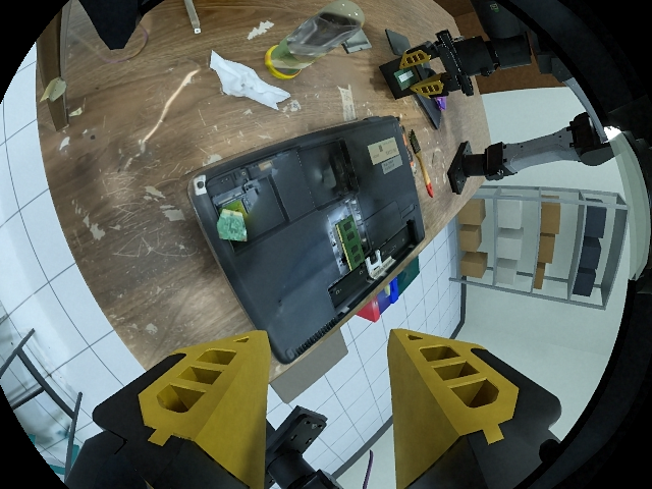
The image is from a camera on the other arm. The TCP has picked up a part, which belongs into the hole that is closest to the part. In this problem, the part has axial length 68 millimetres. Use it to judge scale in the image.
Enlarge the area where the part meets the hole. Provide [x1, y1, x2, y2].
[370, 20, 480, 130]
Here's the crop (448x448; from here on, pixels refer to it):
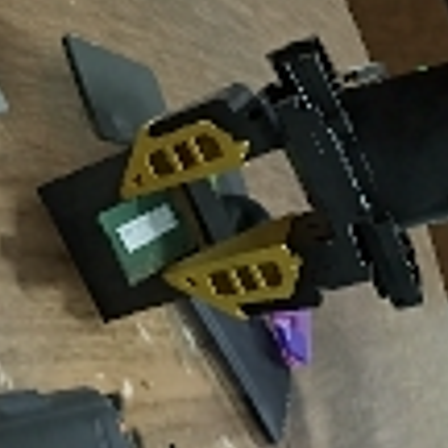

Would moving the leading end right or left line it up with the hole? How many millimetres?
Right, 2 mm

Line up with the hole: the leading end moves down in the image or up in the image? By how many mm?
Up, 1 mm

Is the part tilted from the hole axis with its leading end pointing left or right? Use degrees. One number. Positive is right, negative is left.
1

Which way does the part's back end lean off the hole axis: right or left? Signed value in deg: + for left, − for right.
1
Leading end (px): (181, 215)
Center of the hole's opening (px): (186, 213)
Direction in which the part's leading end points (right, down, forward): [0.62, -0.69, 0.37]

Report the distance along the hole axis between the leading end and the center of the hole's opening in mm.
Unclear at this size: roughly 0 to 26 mm. A closer look would help.
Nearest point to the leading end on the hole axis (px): (185, 214)
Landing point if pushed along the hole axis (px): (183, 214)
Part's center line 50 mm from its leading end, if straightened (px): (136, 237)
